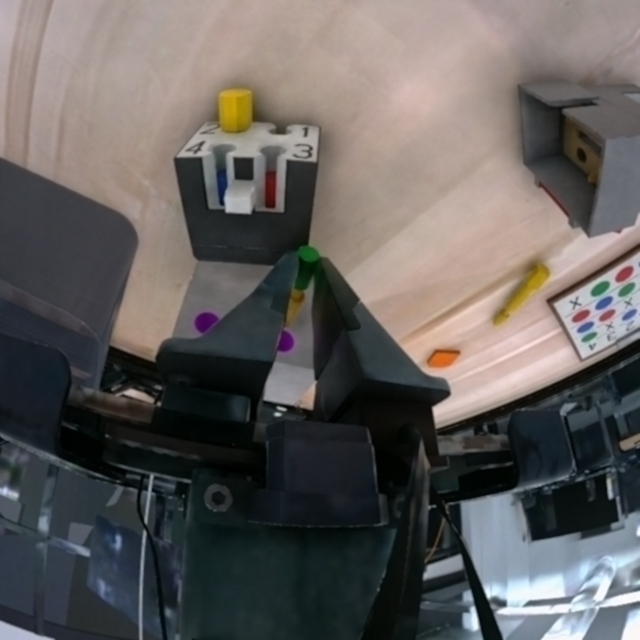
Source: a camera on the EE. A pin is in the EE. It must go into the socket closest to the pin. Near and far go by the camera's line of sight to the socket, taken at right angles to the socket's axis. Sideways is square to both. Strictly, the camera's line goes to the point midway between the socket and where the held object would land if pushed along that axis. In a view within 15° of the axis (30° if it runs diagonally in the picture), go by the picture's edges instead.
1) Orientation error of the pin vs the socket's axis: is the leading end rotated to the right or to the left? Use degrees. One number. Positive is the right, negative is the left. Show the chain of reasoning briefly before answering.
Leading end at [286, 326]
50 mm back along its center line: [306, 262]
If it were straight, that would be at [318, 266]
The difference has a component of 13.0 px to the left
At about 2.3 px/mm, that's 13.0 / 2.3 = 5.7 mm
Its rear end leans asin(5.7 / 50) = 7° that way, so its leading end points to the right
Answer: +7
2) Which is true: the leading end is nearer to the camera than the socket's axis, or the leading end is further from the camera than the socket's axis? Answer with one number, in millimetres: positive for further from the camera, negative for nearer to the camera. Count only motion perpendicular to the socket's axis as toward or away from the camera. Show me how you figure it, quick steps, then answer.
Leading end at [286, 326], socket at [281, 340]
Gap along the axis ≈ 0.8 mm
Pushed straight in, it lands at [285, 326]
Its miss has a component of 13.8 px further from the camera
Scale that way ≈ 1.51 px/mm
Offset = 13.8 / 1.51 = 9.1 mm
Answer: +9.1
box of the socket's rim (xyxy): [270, 330, 292, 350]
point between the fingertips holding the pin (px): [307, 257]
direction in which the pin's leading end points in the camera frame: [-0.25, 0.56, 0.79]
